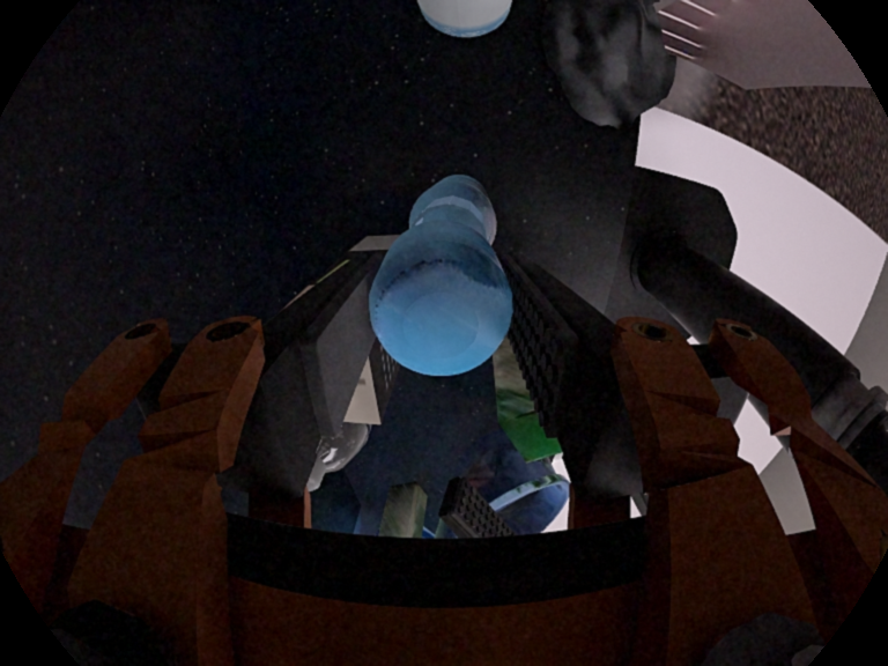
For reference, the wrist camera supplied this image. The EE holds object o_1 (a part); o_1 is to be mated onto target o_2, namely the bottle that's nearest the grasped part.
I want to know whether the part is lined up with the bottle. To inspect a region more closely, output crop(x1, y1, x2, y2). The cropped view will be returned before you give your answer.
crop(340, 180, 540, 380)
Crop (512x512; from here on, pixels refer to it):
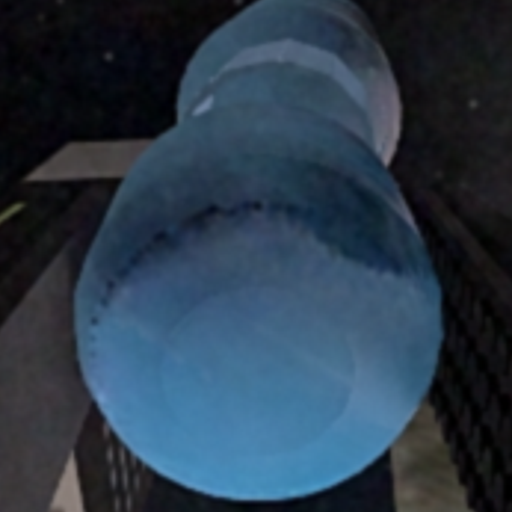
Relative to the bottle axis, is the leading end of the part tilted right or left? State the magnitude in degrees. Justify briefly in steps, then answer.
Leading end at [259, 250]
30 mm back along its center line: [257, 363]
If it were straight, that would be at [231, 358]
The difference has a component of 26.7 px right
At about 10.41 px/mm, that's 26.7 / 10.41 = 2.6 mm
Its tail end leans asin(2.6 / 30) = 5° that way, so its leading end points left
=> 5° left
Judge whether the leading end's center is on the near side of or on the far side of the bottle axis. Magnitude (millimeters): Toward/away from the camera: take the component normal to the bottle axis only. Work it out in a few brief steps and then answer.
Leading end at [259, 250], bottle at [275, 161]
Gap along the axis ≈ 31.1 mm
Pushed straight on, it lands at [276, 184]
Its miss has a component of 21.9 px to the far side
Scale that way ≈ 5.99 px/mm
Offset = 21.9 / 5.99 = 3.7 mm
=> 3.7 mm to the far side
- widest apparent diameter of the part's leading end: 301 px
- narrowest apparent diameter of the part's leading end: 279 px
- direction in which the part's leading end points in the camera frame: [0.00, -0.50, 0.86]
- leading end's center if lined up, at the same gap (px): [257, 222]
